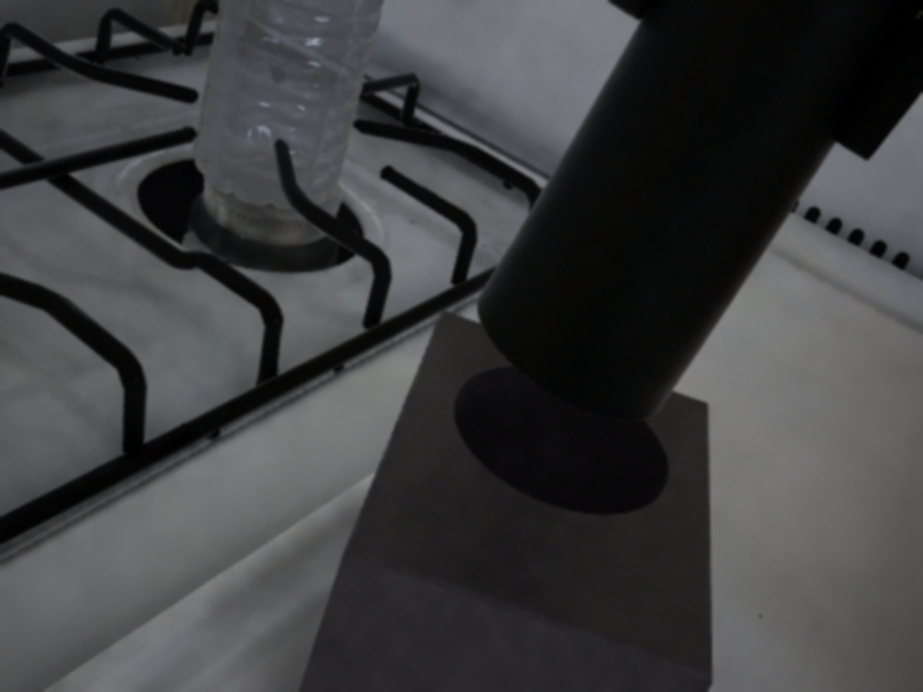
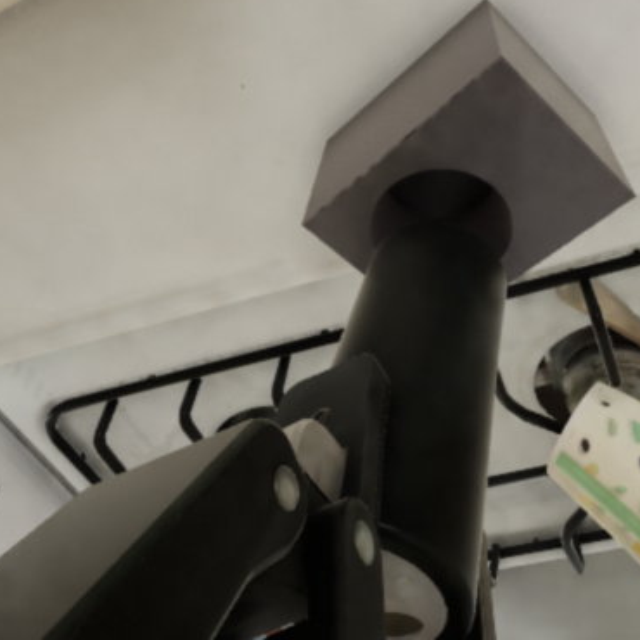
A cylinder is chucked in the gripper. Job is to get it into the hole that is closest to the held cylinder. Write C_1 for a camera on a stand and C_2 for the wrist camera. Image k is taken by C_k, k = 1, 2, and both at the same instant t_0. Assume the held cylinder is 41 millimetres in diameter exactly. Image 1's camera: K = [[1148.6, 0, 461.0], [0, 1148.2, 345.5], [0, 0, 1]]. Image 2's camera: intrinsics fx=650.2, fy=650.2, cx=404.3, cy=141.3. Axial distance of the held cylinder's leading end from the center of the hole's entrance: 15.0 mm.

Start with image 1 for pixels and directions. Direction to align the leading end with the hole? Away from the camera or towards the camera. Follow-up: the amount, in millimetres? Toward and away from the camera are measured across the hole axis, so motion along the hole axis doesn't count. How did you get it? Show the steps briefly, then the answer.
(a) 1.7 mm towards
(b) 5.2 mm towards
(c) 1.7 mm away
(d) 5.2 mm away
Image 1: leading end at (569, 351), hole at (562, 435)
Image 2: leading end at (437, 279), hole at (441, 230)
Let g be the gap along the axis, d the offset away from image 1's camera, and s the offset to the right in image 1
s ≈ -5.0 mm
In image 1 it looks 15.4 mm out along the axis: 0.83 g + 0.56 d + 0.01 s = 15.4
In image 2 it looks -1.4 mm across the axis (right is positive): -0.82 d - 0.58 s = -1.4
Solving: g = 15.1 mm, d = 5.2 mm
So: b

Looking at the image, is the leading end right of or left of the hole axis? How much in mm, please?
5.0 mm left

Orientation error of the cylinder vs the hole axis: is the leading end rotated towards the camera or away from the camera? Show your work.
If it were straight, the cylinder would be seen about 60° from end-on
It's seen about 65° from end-on
Its rear end leans 65 - 60 = 5° away from the camera, so its leading end points towards the camera
So: Towards

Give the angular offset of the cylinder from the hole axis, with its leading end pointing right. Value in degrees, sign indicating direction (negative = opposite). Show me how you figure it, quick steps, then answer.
Leading end at (569, 351)
50 mm back along its center line: (709, 130)
If it were straight, that would be at (666, 117)
The difference has a component of 45.0 px right
At about 5.85 px/mm, that's 45.0 / 5.85 = 7.7 mm
Its rear end leans asin(7.7 / 50) = 9° that way, so its leading end points left
So: -9

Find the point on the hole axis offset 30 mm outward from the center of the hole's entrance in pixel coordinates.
(616, 309)

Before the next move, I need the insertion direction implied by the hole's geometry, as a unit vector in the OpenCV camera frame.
[-0.28, 0.80, 0.53]

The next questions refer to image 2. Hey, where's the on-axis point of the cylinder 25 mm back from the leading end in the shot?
(423, 336)

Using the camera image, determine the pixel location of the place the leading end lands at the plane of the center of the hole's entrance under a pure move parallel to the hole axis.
(436, 248)

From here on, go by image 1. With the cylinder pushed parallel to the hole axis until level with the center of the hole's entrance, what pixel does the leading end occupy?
(544, 411)

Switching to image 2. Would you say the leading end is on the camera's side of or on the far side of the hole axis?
Far side

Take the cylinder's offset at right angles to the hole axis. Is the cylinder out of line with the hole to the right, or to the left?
left

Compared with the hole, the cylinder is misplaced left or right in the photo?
Left
